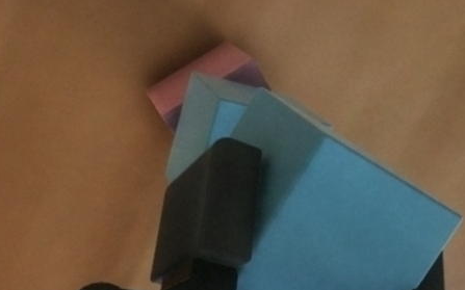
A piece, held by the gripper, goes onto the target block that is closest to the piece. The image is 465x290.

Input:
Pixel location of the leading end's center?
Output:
(281, 190)
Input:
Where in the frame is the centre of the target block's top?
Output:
(261, 171)
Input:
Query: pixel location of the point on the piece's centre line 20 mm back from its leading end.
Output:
(321, 234)
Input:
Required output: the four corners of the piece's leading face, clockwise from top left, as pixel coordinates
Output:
(258, 84), (378, 158), (300, 279), (173, 225)
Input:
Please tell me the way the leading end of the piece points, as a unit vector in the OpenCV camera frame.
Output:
[-0.38, -0.36, 0.85]
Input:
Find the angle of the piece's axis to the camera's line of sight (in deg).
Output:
29
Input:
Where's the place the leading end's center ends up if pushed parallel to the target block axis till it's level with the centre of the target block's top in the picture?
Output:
(239, 143)
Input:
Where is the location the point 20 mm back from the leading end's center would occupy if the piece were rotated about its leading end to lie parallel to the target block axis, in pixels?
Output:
(322, 235)
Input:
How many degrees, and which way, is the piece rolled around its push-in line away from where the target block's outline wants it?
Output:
16° clockwise.
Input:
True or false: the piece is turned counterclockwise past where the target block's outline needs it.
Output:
False
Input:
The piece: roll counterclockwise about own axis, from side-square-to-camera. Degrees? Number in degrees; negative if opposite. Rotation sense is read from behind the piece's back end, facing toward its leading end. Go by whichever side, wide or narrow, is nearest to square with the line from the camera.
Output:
18
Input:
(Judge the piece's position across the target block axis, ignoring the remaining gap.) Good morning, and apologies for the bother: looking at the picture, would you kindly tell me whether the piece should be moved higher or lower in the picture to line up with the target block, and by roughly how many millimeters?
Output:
Lower, by 8 mm
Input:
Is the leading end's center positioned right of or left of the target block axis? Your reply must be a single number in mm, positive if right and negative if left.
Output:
-5
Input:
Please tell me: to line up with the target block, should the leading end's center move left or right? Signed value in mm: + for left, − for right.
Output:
-5
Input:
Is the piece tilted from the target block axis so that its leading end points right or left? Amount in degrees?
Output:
1 degree right
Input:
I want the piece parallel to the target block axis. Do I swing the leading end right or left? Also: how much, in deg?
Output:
1 degree left
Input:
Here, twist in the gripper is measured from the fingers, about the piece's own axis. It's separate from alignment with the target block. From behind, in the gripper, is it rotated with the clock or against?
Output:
with
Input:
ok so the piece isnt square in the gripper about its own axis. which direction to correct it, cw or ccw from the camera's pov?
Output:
ccw
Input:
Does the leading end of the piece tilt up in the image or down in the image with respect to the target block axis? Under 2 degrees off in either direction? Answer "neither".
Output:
neither
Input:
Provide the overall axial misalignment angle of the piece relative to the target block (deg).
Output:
1
